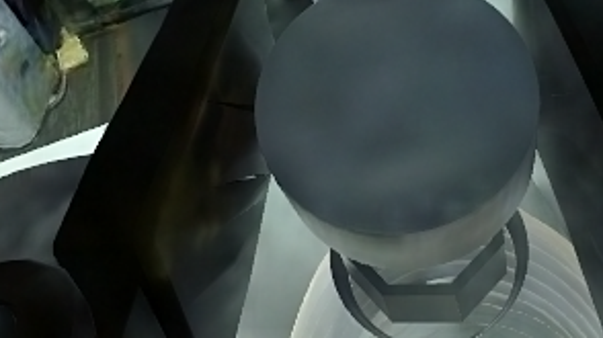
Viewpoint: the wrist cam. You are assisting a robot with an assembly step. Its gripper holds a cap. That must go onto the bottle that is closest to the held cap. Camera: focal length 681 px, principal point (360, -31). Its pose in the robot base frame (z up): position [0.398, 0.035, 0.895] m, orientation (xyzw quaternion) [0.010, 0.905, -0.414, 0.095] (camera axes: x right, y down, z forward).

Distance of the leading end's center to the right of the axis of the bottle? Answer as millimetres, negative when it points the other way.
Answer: 0
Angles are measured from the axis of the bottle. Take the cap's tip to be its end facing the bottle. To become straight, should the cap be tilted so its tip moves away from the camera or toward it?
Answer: It should be tilted so its tip moves toward the camera.
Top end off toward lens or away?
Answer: toward
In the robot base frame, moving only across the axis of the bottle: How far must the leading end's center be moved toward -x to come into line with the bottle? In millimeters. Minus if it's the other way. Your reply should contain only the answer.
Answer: -1
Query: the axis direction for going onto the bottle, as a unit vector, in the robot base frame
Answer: [0.00, 0.00, -1.00]
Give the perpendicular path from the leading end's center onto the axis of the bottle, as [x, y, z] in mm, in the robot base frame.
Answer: [0.9, -1.9, 0.0]
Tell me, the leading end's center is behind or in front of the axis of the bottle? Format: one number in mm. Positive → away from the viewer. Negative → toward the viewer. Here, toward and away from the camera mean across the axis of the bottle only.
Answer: -2
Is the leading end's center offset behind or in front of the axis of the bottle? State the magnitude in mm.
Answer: in front, 2 mm
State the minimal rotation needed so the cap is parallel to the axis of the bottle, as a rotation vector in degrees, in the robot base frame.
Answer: [12, 2, 0]
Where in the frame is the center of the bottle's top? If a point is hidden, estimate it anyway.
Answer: (418, 213)
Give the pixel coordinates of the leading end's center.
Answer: (403, 135)
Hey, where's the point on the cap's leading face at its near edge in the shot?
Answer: (436, 267)
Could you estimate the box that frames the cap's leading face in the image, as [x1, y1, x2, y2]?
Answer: [279, 27, 535, 270]
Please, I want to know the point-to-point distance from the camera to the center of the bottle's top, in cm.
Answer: 9.4 cm
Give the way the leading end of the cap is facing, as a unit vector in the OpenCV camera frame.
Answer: [0.15, 0.60, 0.78]
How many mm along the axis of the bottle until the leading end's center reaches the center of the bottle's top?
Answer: 20 mm
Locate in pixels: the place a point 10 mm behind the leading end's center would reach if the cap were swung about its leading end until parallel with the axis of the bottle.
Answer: (389, 75)
